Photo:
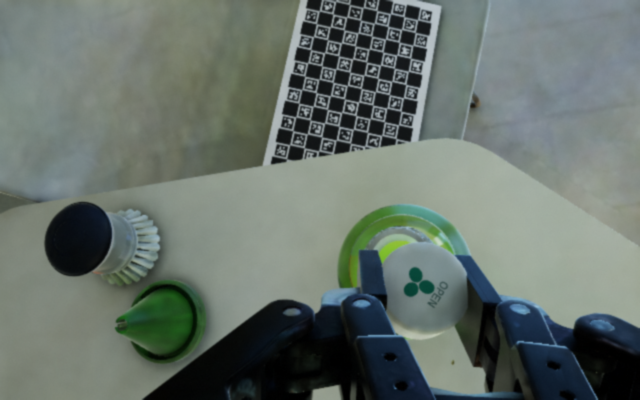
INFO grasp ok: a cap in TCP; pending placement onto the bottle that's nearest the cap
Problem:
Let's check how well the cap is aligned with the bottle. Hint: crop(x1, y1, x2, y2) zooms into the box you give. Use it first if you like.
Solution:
crop(270, 150, 520, 400)
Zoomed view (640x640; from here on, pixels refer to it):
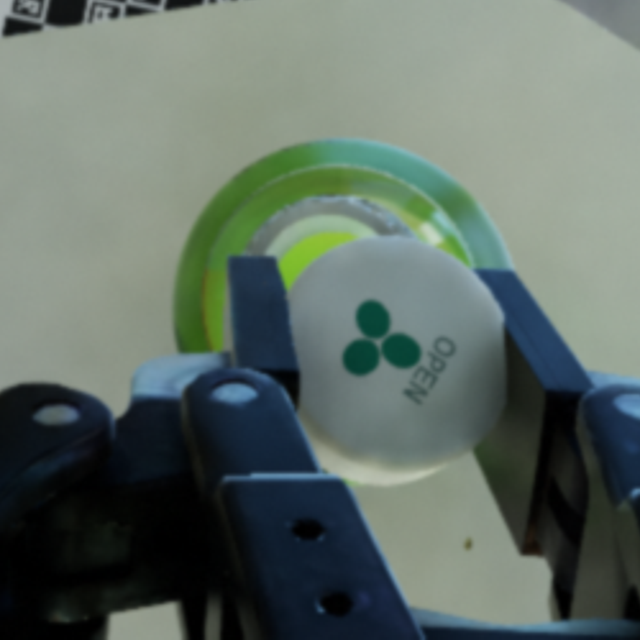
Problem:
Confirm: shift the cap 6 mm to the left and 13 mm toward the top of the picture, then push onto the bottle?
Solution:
Not yet. Swing the cap's top 10° to the left and 10° toward the bottom of the picture, pivoting on its lower end. Then make that move, and push it straight on.
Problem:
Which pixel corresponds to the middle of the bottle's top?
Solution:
(328, 283)
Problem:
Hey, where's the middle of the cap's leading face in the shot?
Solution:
(371, 373)
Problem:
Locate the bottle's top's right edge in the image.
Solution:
(416, 282)
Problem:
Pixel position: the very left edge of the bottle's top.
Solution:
(243, 285)
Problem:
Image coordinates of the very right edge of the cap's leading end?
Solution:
(481, 376)
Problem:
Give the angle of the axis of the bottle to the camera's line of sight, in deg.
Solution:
5
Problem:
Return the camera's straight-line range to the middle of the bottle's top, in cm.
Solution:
17.8 cm
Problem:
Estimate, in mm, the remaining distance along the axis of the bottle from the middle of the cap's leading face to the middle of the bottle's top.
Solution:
Can't tell exactly from nearly end-on: about 4 to 23 mm. A look from the side would settle it.
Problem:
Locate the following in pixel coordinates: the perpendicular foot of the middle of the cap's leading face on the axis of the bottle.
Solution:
(326, 279)
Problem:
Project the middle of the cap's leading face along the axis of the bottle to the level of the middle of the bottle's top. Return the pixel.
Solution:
(371, 373)
